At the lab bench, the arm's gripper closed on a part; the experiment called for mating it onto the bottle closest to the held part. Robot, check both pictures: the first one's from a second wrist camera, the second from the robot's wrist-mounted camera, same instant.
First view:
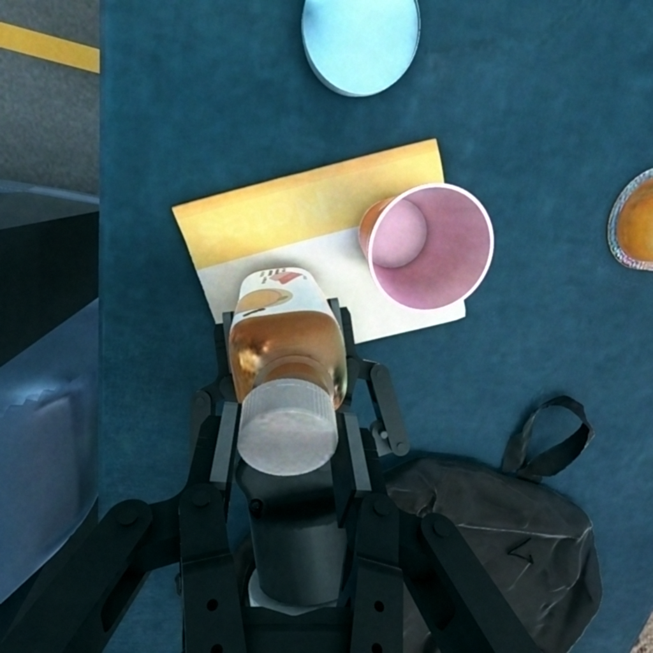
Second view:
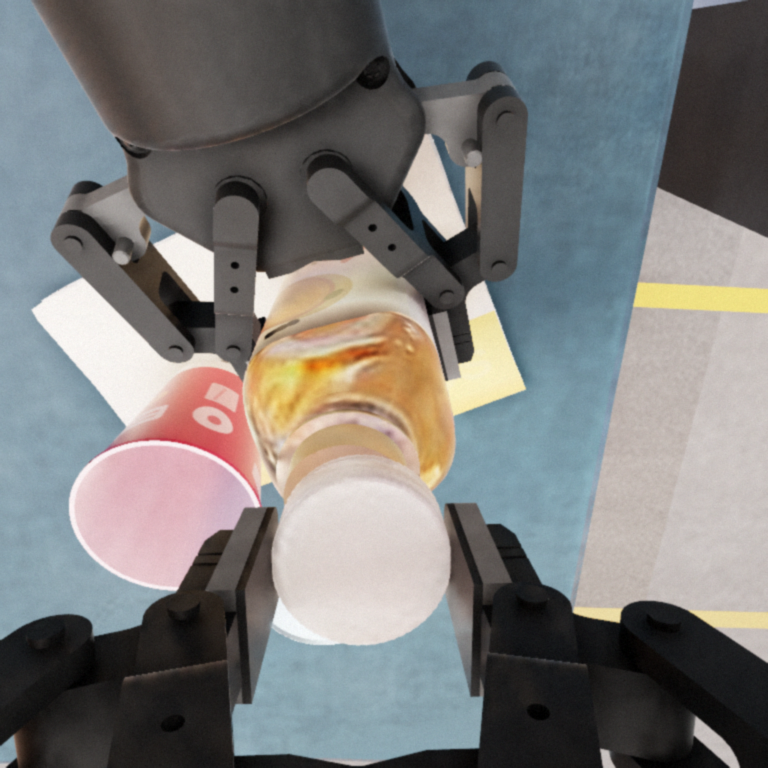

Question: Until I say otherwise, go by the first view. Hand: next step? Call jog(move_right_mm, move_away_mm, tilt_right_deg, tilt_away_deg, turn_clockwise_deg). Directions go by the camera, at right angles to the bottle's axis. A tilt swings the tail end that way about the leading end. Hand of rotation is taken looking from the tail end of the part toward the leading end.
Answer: jog(3.2, 2.6, 5, -15, 0)
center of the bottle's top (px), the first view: [294, 405]
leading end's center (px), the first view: [287, 413]
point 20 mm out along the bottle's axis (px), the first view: [298, 430]
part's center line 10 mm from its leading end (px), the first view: [287, 431]
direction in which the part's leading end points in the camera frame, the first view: [-0.07, -0.57, 0.82]
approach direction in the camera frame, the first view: [-0.15, -0.33, 0.93]
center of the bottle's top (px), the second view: [347, 499]
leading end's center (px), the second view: [361, 531]
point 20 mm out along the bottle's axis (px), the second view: [343, 555]
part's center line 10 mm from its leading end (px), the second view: [361, 551]
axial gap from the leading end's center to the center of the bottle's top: 10.1 mm
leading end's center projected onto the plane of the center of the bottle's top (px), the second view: [362, 505]
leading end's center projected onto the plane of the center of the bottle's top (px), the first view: [286, 401]
